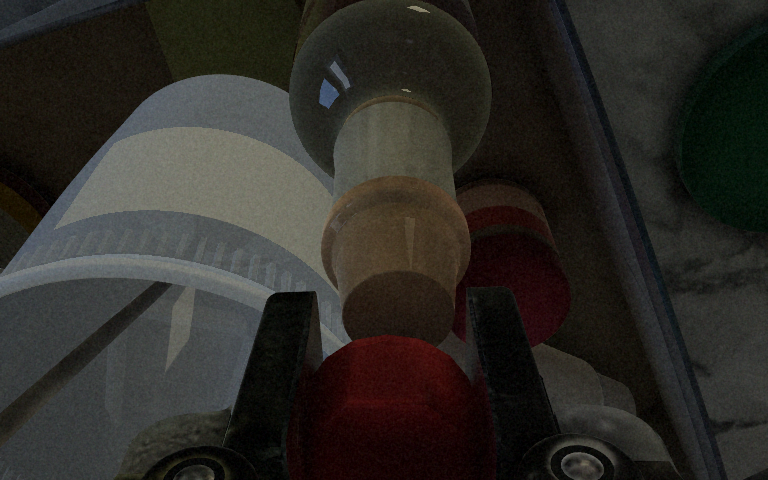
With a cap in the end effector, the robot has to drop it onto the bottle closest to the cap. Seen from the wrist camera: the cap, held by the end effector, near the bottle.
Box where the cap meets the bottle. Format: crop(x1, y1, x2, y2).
crop(240, 170, 540, 470)
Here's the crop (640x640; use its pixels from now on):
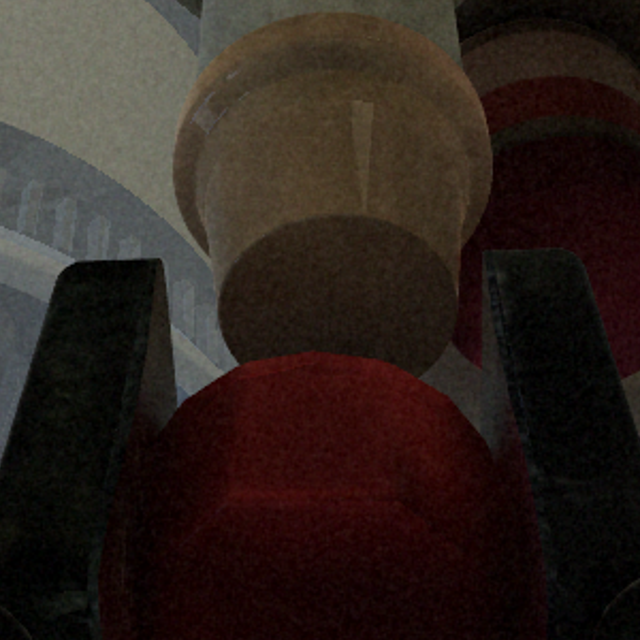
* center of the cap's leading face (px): (320, 507)
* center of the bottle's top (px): (337, 313)
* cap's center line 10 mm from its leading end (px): (320, 607)
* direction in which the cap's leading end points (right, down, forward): [0.00, -0.41, 0.91]
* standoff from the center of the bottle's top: 17.3 mm
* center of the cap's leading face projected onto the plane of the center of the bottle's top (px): (316, 341)
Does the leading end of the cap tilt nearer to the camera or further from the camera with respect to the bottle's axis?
further
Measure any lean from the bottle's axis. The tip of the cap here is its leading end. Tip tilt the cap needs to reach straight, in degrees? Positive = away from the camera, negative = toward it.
-8°
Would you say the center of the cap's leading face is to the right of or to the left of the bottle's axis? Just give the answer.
left
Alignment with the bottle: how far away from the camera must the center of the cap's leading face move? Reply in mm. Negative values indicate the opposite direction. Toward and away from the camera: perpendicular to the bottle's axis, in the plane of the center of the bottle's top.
-2.6
